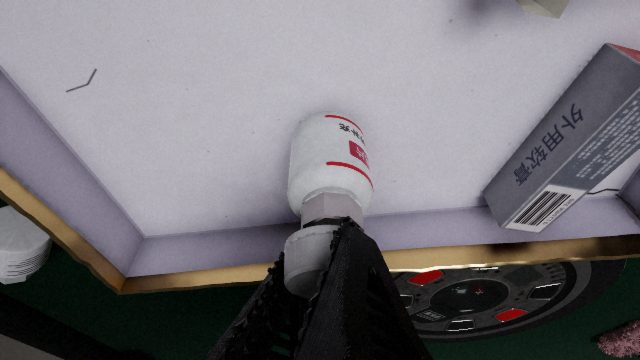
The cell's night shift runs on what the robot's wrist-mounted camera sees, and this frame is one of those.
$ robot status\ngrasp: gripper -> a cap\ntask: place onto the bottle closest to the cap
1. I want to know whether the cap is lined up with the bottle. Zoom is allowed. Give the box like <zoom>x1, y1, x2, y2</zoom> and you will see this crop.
<zoom>260, 170, 410, 320</zoom>
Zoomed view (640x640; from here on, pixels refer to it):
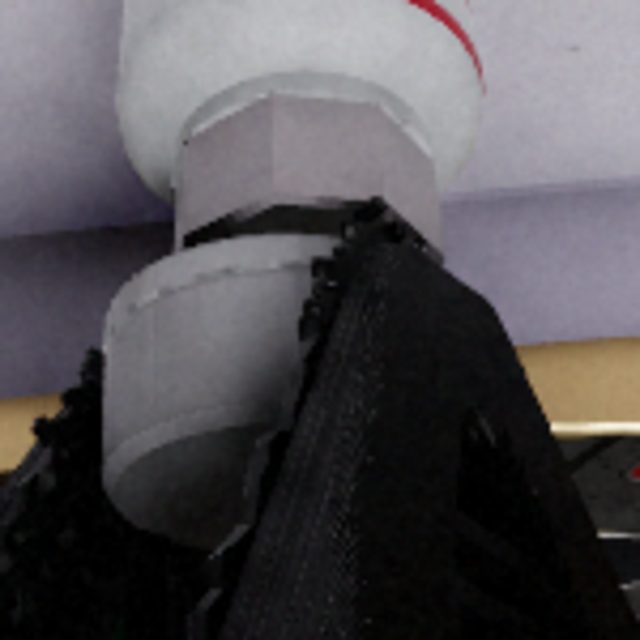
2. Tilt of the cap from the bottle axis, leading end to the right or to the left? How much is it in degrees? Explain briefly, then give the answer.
Leading end at x=278, y=322
10 mm back along its center line: x=282, y=431
If it were straight, that would be at x=280, y=425
The difference has a component of 1.6 px to the right
At about 12.19 px/mm, that's 1.6 / 12.19 = 0.1 mm
Its rear end leans asin(0.1 / 10) = 1° that way, so its leading end points to the left
Final answer: 1° left
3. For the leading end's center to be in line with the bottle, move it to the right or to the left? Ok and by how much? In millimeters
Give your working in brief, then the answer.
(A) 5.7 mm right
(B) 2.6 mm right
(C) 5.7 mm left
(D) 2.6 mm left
Leading end at x=278, y=322, bottle at x=307, y=279
Gap along the axis ≈ 3.2 mm
Pushed straight on, it lands at x=277, y=291
Its miss has a component of 29.9 px to the left
Scale that way ≈ 11.34 px/mm
Offset = 29.9 / 11.34 = 2.6 mm
Final answer: B
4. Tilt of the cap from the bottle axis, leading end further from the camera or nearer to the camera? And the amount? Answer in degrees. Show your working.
If it were straight, the cap would be seen about 56° from end-on
It's seen about 62° from end-on
Its rear end leans 62 - 56 = 6° further from the camera, so its leading end points nearer to the camera
Final answer: 6° nearer
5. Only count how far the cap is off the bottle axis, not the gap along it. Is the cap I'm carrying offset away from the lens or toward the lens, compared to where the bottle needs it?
It's offset away from the lens.
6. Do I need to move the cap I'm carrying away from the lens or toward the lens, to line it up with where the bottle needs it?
I need to move it toward the lens.
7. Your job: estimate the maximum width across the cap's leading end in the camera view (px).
346
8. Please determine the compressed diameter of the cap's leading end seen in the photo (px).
167
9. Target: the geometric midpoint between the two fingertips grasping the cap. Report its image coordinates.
x=285, y=328
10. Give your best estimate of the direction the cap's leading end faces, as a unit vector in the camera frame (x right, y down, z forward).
[-0.02, -0.77, 0.64]
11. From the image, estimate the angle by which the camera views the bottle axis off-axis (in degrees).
54
